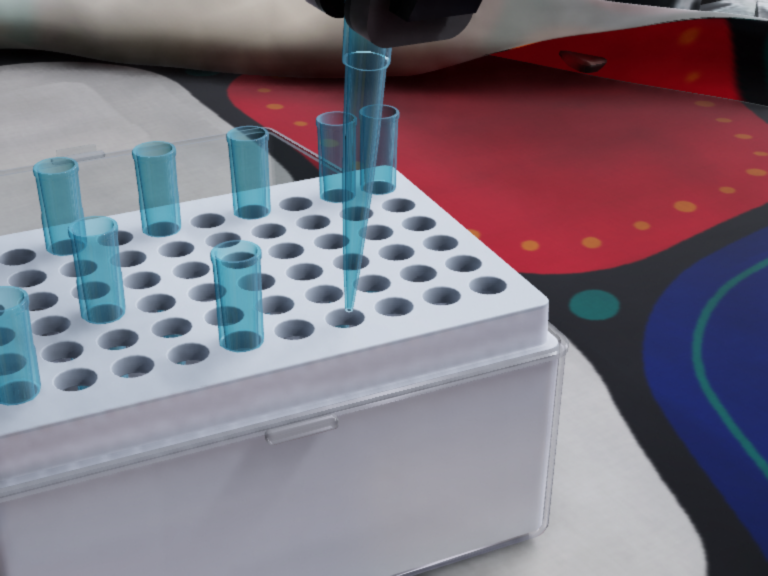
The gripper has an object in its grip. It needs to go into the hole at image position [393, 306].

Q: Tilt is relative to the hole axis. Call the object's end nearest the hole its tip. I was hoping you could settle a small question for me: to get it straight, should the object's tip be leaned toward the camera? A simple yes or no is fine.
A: Yes
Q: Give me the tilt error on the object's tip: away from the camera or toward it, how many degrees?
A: Away from the camera, 5°
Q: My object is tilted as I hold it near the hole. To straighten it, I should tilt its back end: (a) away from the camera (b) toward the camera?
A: a
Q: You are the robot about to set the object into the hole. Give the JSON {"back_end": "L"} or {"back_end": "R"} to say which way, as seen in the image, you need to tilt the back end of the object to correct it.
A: {"back_end": "L"}
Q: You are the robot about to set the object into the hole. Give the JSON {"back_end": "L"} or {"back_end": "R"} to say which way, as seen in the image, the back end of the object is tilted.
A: {"back_end": "R"}
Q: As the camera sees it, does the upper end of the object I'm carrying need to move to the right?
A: No
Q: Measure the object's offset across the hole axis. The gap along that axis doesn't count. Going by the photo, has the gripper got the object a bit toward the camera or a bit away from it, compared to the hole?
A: A bit toward the camera, 4 mm.
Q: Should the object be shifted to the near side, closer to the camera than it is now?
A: No
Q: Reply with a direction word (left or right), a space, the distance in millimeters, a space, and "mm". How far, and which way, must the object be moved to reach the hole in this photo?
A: right 9 mm
